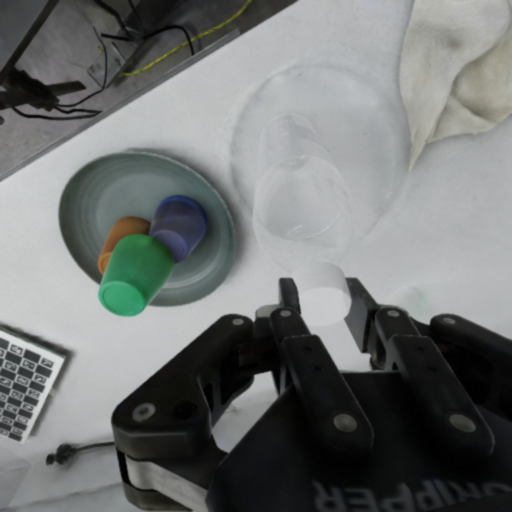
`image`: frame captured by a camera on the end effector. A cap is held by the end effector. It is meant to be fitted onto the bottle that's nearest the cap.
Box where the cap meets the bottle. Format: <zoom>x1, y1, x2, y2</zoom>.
<zoom>250, 210, 360, 320</zoom>
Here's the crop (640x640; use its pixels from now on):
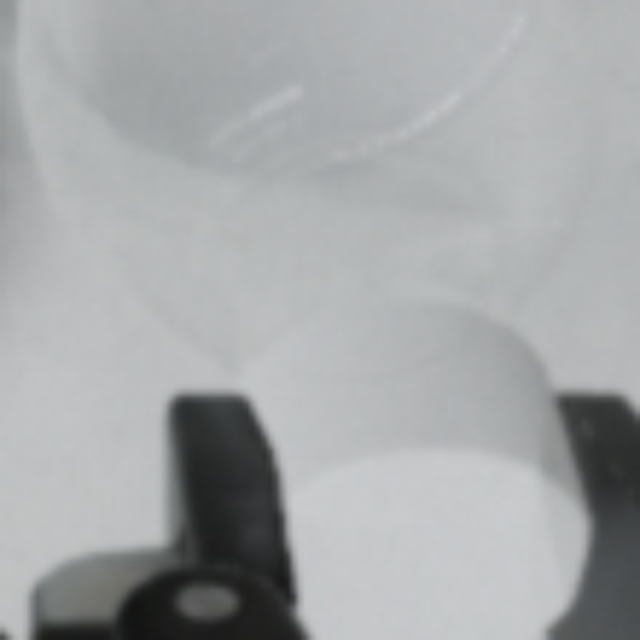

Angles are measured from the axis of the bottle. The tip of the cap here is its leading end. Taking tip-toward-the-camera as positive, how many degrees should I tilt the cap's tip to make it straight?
-8 degrees

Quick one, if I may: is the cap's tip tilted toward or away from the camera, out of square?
Toward

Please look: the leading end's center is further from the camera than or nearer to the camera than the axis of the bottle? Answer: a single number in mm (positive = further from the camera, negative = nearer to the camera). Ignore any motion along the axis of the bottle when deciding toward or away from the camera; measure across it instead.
+1.7

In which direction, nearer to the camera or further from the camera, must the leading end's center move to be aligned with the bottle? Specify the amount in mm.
1.7 mm nearer

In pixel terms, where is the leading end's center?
(386, 422)

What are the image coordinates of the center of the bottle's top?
(362, 291)

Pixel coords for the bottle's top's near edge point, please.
(333, 148)

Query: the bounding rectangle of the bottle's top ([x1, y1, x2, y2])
[194, 143, 532, 425]

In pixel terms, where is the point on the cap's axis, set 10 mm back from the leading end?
(403, 504)

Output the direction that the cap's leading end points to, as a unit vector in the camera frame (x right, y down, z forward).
[0.00, -0.65, 0.76]

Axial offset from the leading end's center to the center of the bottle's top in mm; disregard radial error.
18.8 mm

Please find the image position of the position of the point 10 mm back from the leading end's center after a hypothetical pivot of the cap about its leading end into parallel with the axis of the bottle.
(401, 493)

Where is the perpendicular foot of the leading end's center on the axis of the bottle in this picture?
(386, 407)
